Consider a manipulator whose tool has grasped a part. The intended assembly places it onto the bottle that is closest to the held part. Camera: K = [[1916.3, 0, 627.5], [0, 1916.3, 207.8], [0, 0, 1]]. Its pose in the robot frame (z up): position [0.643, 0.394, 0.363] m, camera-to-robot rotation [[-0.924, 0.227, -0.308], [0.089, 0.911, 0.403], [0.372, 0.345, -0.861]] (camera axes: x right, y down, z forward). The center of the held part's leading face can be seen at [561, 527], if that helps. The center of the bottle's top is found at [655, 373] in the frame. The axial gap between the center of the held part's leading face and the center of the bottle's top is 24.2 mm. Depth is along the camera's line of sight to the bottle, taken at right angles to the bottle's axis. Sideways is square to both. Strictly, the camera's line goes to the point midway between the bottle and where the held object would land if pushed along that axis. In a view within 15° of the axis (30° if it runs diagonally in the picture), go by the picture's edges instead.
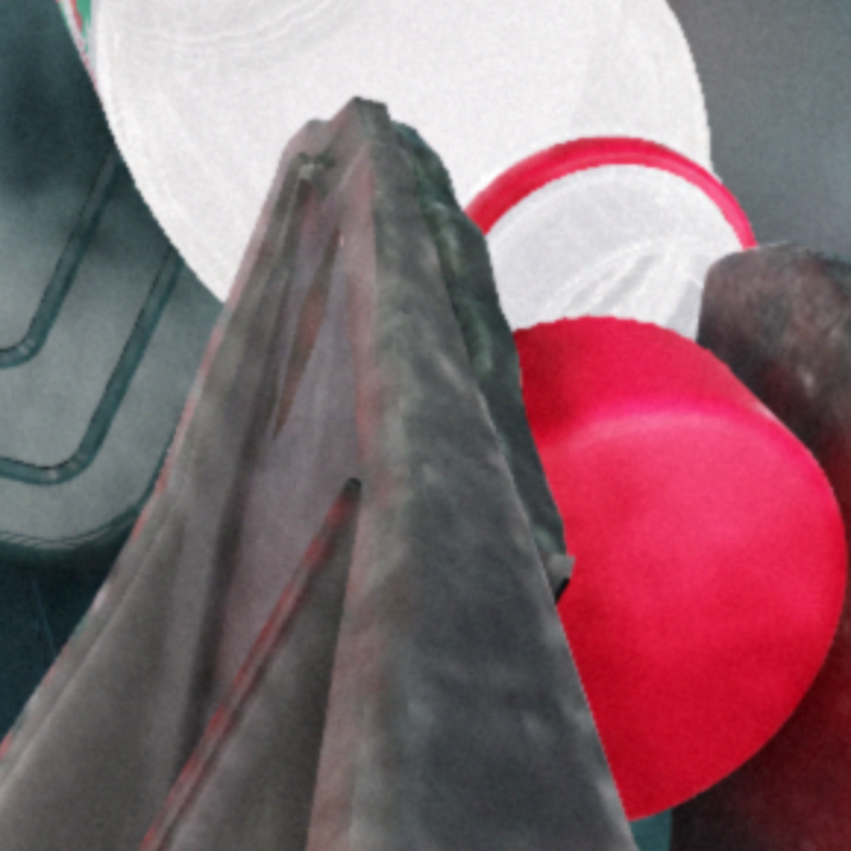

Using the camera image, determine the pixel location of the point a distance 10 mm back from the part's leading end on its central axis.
[616, 600]
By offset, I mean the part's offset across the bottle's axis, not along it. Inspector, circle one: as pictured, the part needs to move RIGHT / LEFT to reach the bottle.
Right
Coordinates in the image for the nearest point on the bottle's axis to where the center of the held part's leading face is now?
[784, 514]
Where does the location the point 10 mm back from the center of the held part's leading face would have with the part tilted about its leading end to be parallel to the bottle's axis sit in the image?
[615, 603]
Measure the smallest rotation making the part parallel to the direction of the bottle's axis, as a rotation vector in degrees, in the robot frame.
[-1, 1, 0]
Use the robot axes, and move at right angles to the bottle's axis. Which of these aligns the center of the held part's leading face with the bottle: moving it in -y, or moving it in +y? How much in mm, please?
+y, 4.4 mm
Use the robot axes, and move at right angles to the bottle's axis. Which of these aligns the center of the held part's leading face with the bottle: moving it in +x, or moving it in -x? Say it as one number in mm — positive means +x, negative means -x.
-16.7
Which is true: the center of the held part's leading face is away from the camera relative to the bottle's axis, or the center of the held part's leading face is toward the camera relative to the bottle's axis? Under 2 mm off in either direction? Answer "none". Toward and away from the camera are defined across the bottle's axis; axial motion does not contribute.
Toward
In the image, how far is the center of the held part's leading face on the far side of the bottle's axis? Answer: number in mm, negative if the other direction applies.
-11.7
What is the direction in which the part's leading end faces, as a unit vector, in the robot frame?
[0.01, 0.02, -1.00]
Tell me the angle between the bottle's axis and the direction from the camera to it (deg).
35 deg
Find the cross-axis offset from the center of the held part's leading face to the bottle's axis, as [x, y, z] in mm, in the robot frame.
[-16.7, 4.4, 0.0]
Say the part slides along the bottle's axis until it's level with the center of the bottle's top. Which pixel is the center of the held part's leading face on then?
[457, 378]
